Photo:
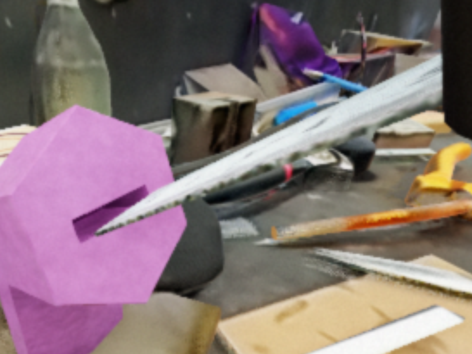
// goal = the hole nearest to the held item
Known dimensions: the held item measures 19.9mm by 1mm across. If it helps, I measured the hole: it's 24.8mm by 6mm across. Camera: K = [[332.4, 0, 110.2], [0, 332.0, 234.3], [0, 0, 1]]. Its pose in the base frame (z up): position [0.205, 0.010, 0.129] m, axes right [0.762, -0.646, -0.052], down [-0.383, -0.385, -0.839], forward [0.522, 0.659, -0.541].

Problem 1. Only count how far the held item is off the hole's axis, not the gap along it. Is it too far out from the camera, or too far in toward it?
Too far in toward the camera, 4.8 mm.
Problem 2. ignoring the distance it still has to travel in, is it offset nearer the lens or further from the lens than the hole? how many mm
nearer the lens, 4.8 mm
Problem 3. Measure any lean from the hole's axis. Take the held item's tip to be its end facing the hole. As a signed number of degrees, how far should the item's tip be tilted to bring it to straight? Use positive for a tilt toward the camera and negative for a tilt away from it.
+4°
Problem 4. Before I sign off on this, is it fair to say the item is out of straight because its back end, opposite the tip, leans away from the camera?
No
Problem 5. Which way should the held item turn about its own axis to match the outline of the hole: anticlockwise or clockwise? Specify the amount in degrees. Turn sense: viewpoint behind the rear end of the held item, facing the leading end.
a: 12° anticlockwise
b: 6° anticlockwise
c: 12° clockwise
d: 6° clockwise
d
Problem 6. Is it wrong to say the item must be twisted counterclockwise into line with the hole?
Yes
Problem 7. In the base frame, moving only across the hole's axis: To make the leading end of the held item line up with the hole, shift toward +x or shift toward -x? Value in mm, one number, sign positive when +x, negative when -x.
+4.7
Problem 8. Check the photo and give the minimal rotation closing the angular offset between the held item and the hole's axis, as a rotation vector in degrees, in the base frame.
[13, 0, 0]
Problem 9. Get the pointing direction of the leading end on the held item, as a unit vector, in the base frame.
[0.00, 0.81, -0.58]
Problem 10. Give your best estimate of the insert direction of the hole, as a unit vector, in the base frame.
[0.00, 0.92, -0.39]
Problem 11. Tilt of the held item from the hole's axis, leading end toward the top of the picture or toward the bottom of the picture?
down
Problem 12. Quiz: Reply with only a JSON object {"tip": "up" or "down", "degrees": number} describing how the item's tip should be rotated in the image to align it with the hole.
{"tip": "up", "degrees": 12}
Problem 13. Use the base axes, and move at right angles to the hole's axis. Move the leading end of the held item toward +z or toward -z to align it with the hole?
-z
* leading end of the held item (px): (126, 212)
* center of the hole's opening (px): (115, 212)
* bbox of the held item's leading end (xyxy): [93, 191, 155, 236]
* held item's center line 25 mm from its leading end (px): (214, 174)
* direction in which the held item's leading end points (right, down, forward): [-0.50, 0.18, 0.85]
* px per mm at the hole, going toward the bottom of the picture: 4.0
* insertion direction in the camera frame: [-0.57, -0.02, 0.82]
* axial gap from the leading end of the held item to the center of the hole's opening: 10.9 mm
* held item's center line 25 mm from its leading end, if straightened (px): (225, 207)
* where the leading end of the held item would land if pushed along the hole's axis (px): (99, 214)
